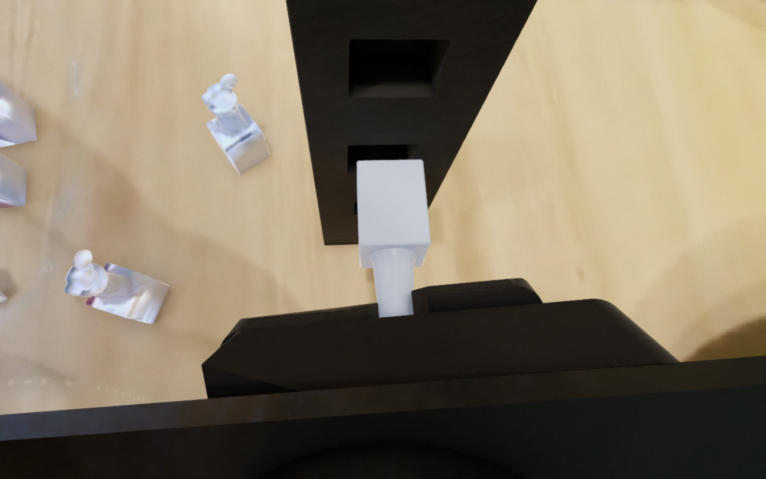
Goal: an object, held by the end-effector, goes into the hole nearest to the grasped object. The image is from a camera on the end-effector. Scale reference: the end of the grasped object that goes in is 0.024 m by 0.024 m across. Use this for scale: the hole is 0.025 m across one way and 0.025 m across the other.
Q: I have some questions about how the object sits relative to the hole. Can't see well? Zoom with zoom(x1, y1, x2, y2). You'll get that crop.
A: zoom(250, 70, 540, 360)
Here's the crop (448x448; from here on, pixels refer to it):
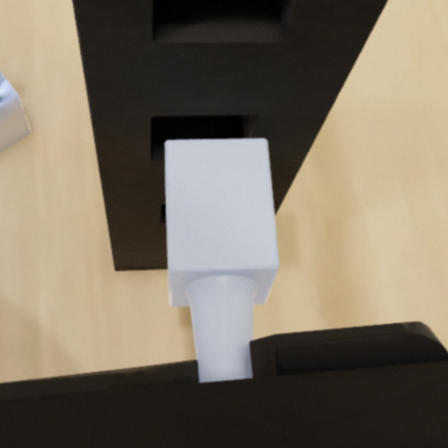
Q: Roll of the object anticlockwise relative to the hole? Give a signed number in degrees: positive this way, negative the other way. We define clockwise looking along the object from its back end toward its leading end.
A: 2
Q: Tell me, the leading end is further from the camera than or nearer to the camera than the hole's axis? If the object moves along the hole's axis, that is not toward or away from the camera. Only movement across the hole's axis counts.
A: further
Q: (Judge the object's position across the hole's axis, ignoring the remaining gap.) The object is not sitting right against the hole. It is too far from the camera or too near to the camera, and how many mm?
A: Too far from the camera, by 2 mm.
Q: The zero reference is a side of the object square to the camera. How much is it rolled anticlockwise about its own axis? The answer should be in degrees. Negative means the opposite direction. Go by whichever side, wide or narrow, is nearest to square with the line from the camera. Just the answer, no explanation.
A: -5
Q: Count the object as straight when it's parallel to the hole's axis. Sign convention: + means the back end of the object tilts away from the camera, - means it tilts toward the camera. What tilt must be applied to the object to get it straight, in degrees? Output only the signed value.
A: +7
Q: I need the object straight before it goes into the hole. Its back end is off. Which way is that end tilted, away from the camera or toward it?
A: Toward the camera.
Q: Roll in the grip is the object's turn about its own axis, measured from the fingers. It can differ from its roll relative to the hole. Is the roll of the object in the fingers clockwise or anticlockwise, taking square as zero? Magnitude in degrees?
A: clockwise, 8°
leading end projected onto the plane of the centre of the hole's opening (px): (212, 141)
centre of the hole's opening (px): (201, 139)
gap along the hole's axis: 6 mm
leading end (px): (213, 163)
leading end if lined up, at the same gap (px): (202, 161)
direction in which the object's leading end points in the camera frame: [-0.05, -0.92, 0.39]
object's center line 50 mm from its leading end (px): (225, 361)
